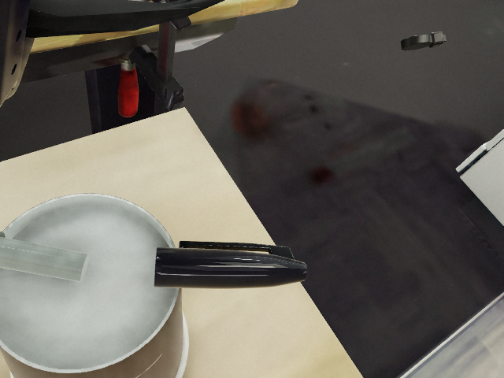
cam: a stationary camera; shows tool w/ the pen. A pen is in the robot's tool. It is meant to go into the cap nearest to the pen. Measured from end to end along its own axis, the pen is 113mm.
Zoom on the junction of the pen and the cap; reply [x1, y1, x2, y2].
[30, 140, 260, 370]
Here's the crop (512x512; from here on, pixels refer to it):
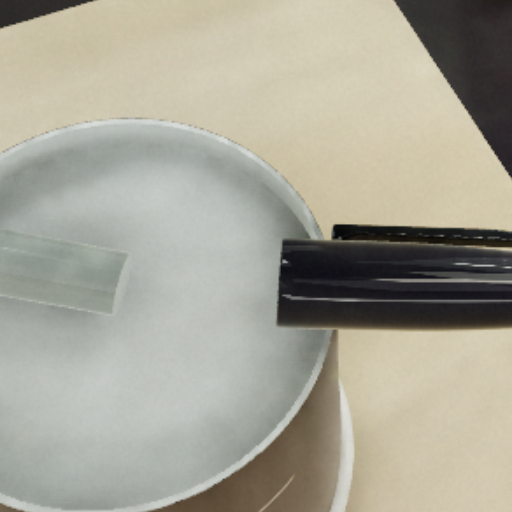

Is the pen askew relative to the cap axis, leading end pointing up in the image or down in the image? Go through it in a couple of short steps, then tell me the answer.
Leading end at (122, 284)
10 mm back along its center line: (49, 270)
If it were straight, that would be at (47, 281)
The difference has a component of 11.5 px up in the image
At about 7.27 px/mm, that's 11.5 / 7.27 = 1.6 mm
Its back end leans asin(1.6 / 10) = 9° that way, so its leading end points down in the image
Answer: Down

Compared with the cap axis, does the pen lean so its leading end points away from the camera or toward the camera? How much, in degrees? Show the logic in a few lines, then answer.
If it were straight, the pen would be seen about 98° from end-on
It's seen about 98° from end-on
Its back end leans 98 - 98 = 0°
Answer: 0 degrees

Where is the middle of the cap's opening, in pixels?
(278, 282)

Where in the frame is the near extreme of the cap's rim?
(278, 282)

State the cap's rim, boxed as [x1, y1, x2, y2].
[276, 246, 281, 319]

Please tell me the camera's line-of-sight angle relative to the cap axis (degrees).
90 degrees

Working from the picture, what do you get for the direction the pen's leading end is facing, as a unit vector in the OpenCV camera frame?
[0.96, 0.22, 0.18]

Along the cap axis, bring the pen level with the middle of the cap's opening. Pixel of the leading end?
(278, 288)
